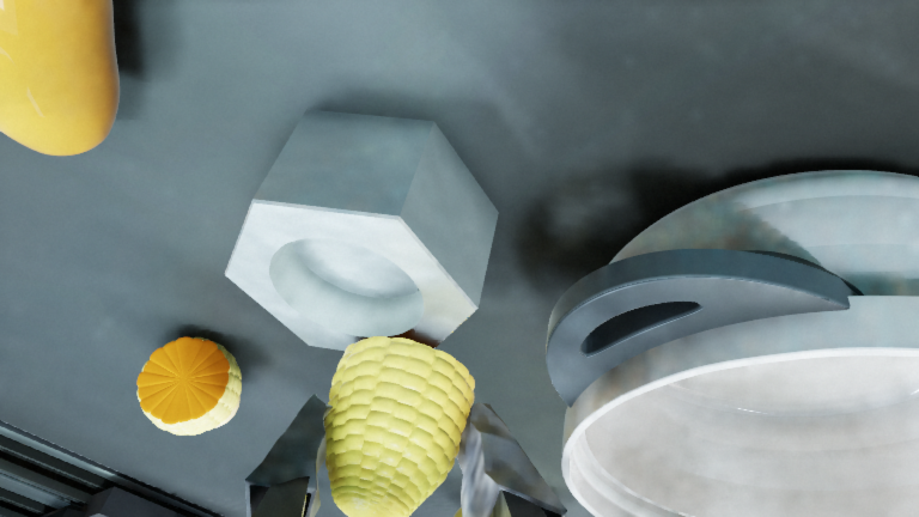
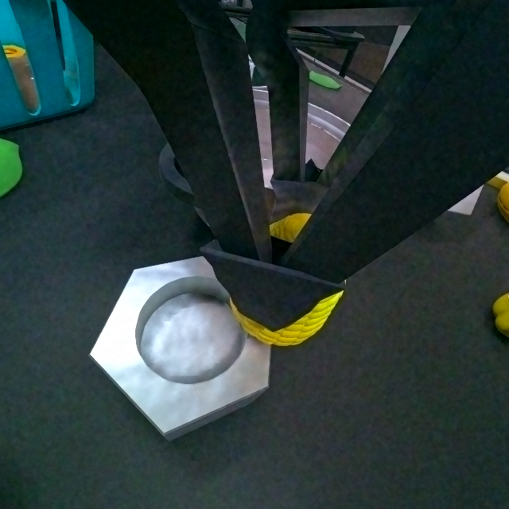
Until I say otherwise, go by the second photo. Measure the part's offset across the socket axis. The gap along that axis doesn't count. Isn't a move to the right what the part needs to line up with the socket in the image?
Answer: No

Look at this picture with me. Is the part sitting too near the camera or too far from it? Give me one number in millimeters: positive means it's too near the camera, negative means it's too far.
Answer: -18.1 mm

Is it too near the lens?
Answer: No

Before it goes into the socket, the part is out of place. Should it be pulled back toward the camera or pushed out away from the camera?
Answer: Pulled back
